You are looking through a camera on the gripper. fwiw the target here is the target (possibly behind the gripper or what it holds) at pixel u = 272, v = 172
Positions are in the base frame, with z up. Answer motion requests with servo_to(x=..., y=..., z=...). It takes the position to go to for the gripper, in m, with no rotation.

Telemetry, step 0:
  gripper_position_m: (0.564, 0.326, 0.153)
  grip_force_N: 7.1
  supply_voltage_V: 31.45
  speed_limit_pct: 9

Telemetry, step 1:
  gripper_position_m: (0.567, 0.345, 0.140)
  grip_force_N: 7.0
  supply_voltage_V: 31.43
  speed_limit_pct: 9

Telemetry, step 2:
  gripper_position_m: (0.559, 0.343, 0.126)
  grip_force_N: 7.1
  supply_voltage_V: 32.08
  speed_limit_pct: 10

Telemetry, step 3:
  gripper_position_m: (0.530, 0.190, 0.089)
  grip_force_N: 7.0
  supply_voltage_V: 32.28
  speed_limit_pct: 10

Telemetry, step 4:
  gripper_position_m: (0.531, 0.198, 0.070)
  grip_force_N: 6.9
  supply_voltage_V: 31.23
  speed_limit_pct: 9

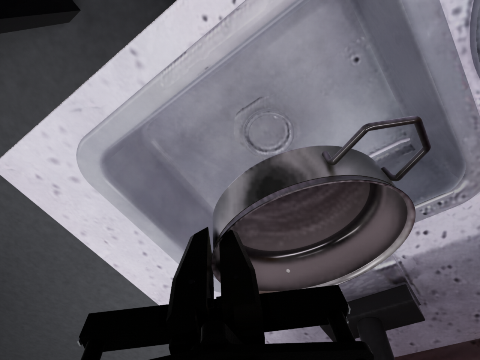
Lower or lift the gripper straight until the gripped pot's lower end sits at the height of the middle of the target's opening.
servo_to(x=0.531, y=0.198, z=0.026)
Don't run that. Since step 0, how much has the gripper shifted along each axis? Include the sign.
(-0.033, -0.128, -0.083)
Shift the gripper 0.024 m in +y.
servo_to(x=0.531, y=0.222, z=0.070)
